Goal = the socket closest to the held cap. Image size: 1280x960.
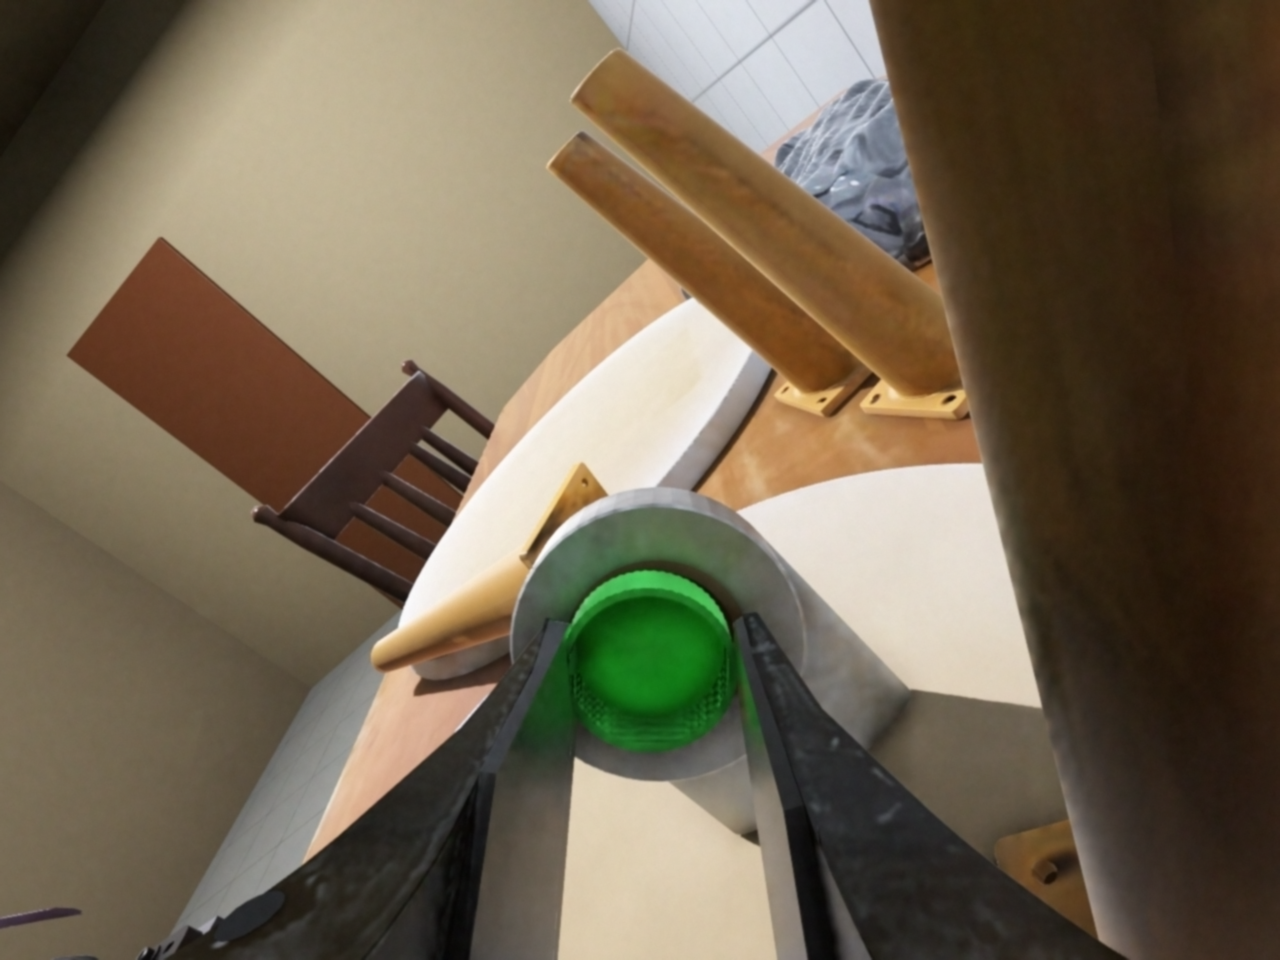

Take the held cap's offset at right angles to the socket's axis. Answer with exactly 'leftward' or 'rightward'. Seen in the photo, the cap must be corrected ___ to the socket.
rightward
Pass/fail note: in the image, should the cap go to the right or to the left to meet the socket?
To the right
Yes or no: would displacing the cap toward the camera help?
No
